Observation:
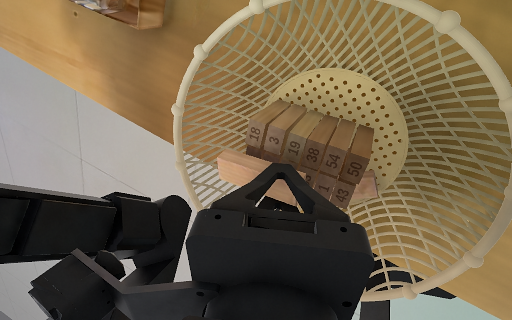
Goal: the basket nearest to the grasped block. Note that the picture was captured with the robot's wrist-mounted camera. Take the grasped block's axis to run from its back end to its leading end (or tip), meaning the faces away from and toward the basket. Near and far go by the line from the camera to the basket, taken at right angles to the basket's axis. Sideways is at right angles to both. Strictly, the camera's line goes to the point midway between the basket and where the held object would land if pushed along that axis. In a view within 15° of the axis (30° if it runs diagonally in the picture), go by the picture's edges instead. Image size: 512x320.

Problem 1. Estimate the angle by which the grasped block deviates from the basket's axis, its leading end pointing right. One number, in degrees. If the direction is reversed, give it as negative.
0
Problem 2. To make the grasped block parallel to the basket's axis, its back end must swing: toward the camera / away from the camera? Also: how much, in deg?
toward, 10°
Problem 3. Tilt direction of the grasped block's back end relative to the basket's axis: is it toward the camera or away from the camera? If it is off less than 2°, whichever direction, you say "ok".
away
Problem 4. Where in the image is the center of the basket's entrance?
x=307, y=177
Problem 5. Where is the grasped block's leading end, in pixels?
x=263, y=171
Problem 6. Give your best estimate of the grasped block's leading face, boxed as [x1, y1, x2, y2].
[226, 148, 306, 195]
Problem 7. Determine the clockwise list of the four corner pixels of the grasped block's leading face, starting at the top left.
x=226, y=148, x=306, y=173, x=303, y=195, x=228, y=169
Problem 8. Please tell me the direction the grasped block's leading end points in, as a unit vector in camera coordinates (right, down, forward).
[0.47, -0.52, 0.71]
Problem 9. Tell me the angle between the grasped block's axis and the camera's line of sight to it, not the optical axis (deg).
46°
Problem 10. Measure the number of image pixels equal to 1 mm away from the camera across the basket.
1.2
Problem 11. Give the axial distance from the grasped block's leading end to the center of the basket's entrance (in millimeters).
6.3 mm
